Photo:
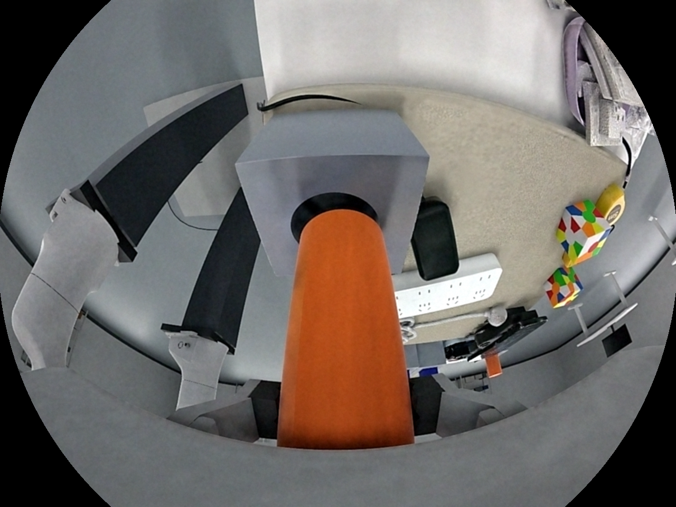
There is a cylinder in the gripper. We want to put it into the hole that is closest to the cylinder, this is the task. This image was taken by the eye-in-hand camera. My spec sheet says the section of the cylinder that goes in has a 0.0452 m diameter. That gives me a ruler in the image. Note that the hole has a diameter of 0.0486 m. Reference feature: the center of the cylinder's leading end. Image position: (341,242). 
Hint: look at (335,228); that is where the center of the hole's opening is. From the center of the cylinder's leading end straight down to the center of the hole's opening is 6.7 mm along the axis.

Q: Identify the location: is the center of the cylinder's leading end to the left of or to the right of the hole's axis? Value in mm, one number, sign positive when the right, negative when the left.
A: 4
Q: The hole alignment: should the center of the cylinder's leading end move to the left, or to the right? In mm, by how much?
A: left, 4 mm
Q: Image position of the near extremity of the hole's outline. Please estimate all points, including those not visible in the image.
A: (334,191)
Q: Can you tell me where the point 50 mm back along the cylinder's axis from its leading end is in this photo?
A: (343,326)
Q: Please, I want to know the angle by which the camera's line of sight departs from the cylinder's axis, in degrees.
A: 43°
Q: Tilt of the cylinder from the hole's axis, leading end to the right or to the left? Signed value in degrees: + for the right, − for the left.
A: 0
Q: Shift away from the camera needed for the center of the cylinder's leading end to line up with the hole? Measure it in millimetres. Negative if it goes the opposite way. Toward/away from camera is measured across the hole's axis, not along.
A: -4
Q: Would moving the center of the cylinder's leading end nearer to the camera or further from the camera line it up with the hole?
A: nearer
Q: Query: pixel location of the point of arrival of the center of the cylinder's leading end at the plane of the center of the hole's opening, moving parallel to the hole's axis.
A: (341,234)
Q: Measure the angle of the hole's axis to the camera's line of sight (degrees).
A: 43°
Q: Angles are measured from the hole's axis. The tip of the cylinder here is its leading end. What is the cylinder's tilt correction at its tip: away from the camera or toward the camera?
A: The tip needs 4° toward the camera.
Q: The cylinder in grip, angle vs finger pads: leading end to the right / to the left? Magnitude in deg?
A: 0°
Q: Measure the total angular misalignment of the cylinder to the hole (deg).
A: 4°
